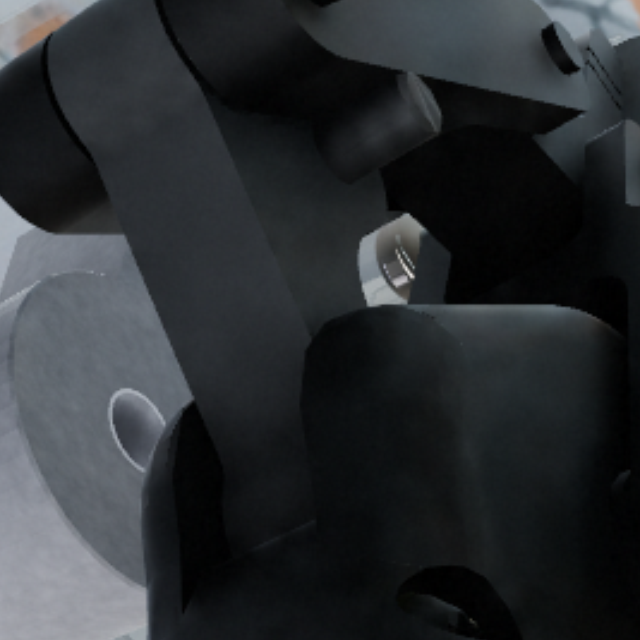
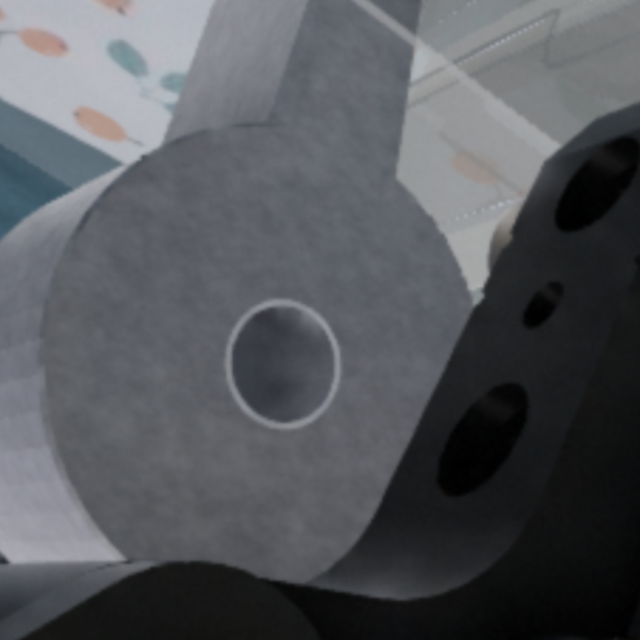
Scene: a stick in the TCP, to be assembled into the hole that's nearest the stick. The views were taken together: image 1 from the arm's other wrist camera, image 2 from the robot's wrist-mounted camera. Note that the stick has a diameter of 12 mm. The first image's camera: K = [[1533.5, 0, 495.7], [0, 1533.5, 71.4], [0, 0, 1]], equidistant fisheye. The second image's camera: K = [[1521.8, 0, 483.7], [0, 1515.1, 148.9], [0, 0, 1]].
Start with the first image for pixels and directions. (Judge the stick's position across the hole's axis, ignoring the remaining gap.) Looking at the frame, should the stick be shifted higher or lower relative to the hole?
Lower
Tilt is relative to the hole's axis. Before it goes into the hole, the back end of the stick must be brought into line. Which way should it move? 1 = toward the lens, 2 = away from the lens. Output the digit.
2
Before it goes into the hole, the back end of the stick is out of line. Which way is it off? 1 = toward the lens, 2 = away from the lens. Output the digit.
1
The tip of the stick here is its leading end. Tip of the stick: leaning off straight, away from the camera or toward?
Away
